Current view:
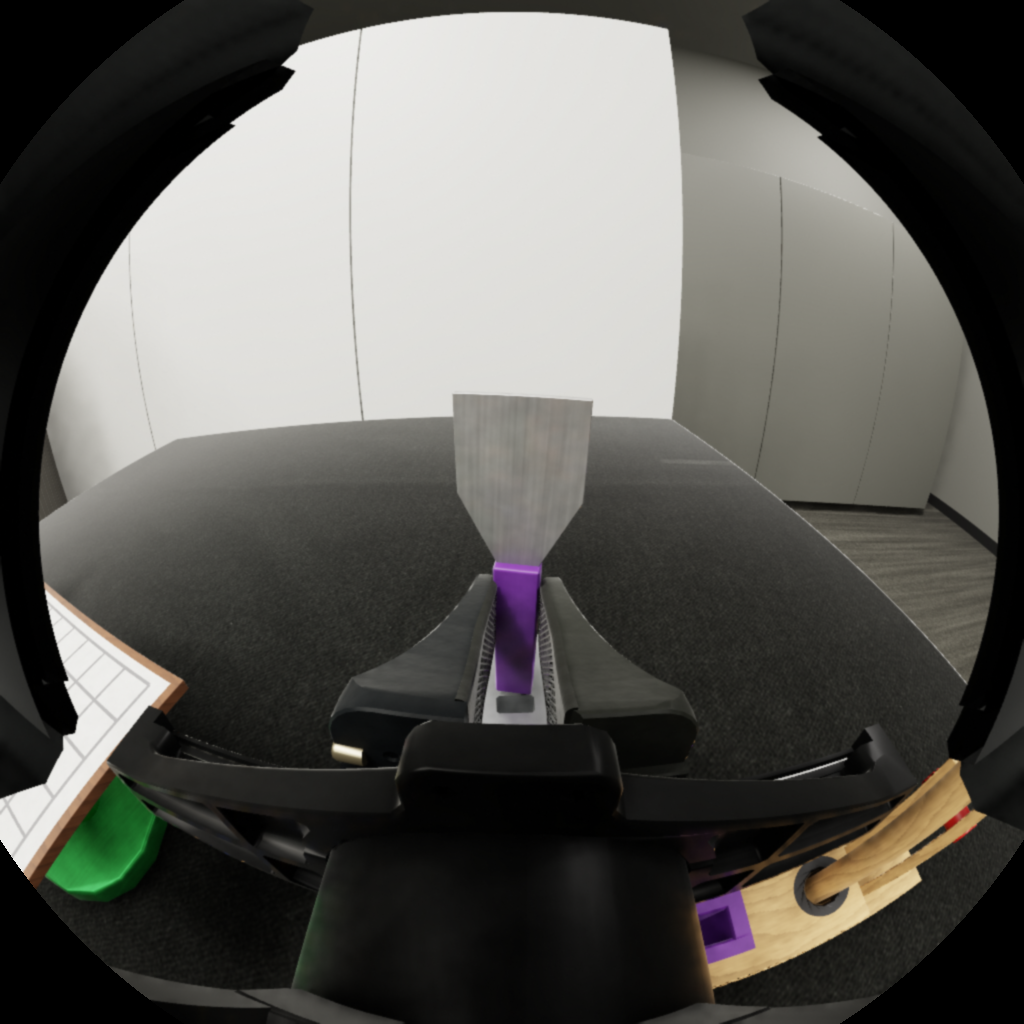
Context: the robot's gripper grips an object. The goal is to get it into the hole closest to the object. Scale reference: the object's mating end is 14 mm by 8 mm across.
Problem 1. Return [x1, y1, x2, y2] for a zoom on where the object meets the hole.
[440, 570, 610, 740]
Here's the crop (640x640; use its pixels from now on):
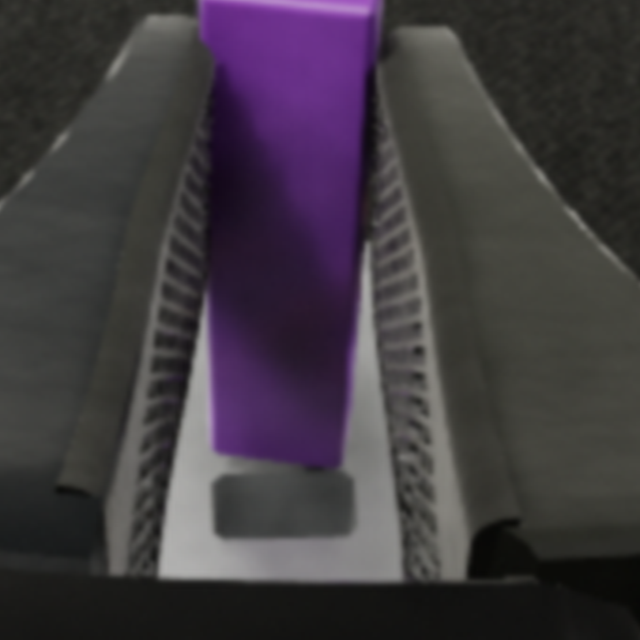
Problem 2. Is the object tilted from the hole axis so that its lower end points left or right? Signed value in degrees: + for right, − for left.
-1
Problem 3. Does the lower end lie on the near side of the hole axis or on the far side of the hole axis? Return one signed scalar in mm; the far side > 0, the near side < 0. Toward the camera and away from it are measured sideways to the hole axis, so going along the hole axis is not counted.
7.6
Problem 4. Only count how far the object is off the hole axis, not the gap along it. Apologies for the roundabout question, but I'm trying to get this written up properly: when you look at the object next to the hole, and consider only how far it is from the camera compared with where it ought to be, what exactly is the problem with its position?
It's too far from the camera
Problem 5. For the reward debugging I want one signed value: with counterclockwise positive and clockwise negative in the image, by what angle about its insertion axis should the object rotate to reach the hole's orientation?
10°
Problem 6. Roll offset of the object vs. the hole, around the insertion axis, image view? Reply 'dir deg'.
cw 10
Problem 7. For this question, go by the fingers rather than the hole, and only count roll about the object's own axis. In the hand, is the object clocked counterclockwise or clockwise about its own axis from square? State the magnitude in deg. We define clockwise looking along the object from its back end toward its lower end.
Clockwise, 7 deg
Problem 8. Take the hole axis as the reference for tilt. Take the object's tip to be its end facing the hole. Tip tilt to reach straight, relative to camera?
4° toward the camera.
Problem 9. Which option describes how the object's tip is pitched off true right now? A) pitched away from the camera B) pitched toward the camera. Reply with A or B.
A
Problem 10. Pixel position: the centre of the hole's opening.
[283, 505]
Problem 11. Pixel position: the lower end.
[280, 436]
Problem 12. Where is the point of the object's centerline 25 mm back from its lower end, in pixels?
[285, 282]
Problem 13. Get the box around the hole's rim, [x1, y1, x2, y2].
[211, 470, 358, 539]
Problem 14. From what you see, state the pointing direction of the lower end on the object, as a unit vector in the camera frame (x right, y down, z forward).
[-0.01, 0.86, 0.51]
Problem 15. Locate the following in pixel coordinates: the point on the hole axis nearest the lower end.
[283, 493]
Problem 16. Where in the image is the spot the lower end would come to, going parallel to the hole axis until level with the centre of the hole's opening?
[281, 448]
